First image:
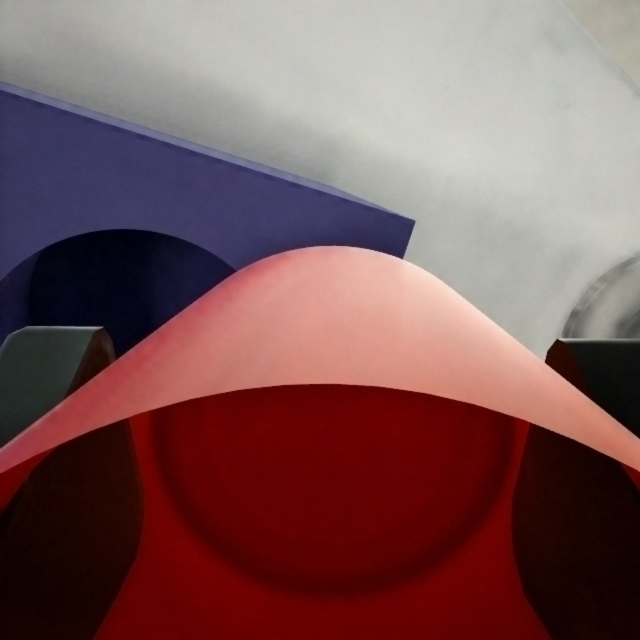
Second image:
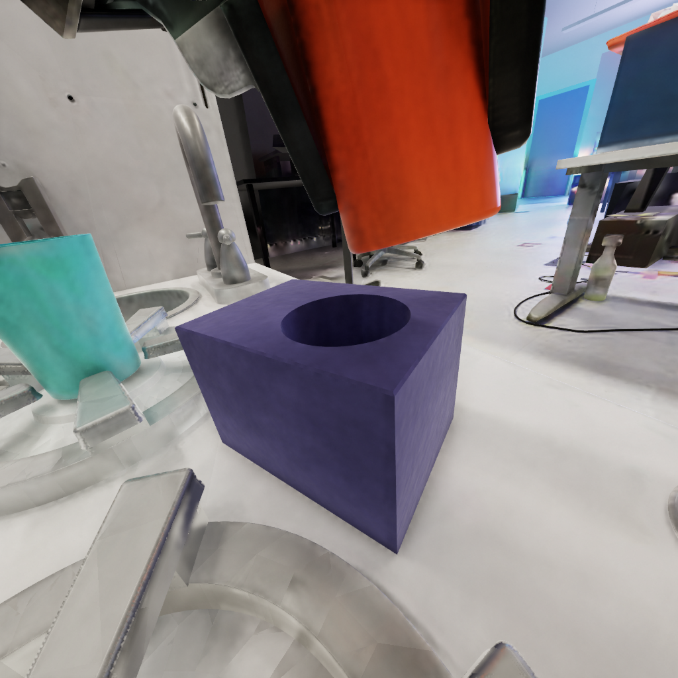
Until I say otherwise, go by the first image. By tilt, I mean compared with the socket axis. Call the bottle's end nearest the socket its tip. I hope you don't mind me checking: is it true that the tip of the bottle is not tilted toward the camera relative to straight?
Yes
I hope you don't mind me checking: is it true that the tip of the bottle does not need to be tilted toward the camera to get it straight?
No
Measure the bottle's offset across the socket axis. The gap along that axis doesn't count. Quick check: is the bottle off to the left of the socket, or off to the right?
It's off to the right.
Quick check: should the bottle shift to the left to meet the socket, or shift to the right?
It should shift to the left.
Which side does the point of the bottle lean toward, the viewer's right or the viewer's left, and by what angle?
The viewer's right, 11°
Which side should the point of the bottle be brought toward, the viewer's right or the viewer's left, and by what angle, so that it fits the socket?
The viewer's left, 11°
